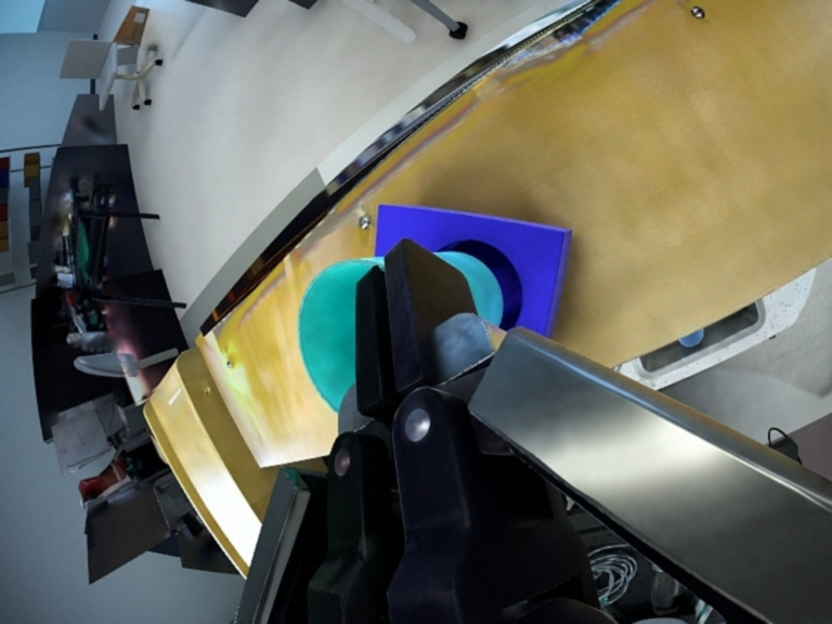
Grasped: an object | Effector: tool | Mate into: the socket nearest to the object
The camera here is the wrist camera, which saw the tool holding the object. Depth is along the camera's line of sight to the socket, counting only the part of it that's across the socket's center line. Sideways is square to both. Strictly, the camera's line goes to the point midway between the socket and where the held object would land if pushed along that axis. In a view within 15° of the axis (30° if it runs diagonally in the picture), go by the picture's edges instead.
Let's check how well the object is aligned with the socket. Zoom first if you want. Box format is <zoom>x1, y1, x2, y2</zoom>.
<zoom>380, 210, 600, 430</zoom>
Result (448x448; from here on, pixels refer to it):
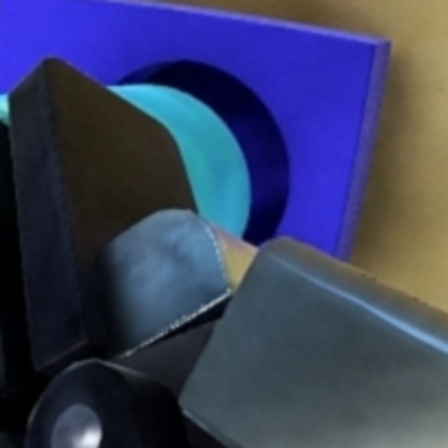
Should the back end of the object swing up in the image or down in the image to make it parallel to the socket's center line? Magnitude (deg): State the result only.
0°
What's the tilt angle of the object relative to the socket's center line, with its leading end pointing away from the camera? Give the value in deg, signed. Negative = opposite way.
0
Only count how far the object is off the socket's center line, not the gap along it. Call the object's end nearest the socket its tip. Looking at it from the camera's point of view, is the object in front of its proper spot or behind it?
behind
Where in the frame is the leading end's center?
(153, 188)
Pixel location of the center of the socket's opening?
(180, 172)
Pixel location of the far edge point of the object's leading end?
(76, 228)
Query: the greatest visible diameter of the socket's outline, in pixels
223 px
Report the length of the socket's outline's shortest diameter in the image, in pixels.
201 px
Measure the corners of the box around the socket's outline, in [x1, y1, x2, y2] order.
[83, 60, 289, 279]
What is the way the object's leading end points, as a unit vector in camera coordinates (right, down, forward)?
[0.49, -0.23, 0.84]
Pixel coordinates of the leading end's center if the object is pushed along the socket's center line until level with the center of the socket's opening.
(167, 180)
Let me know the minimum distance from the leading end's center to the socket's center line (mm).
3.7 mm
